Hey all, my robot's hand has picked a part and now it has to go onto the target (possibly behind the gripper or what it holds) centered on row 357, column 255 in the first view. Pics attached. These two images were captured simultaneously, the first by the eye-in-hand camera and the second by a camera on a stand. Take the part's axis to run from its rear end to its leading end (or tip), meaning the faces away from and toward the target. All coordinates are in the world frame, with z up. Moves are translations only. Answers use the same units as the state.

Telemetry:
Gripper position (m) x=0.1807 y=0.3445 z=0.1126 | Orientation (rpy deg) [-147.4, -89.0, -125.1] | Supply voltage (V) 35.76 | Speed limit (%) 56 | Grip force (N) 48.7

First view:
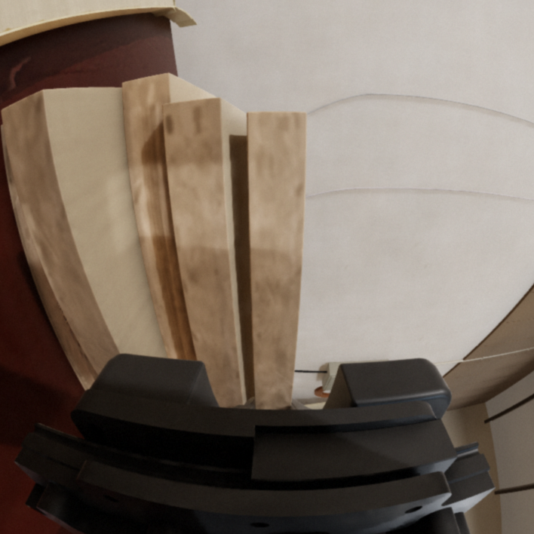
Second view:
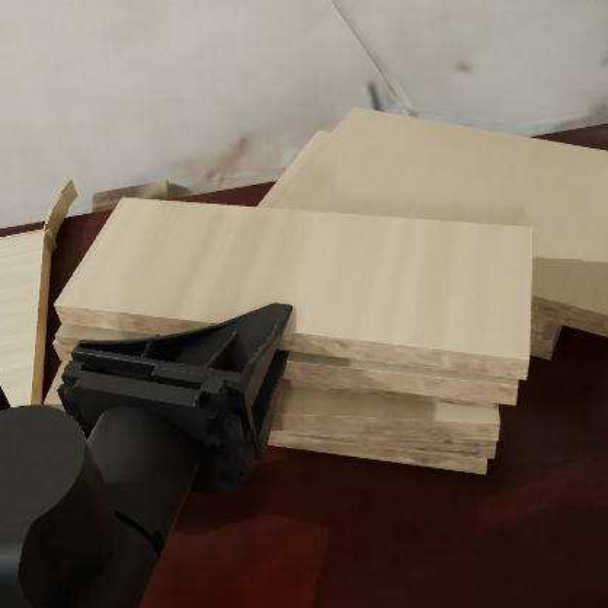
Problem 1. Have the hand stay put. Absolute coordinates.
x=0.1807 y=0.3445 z=0.1126
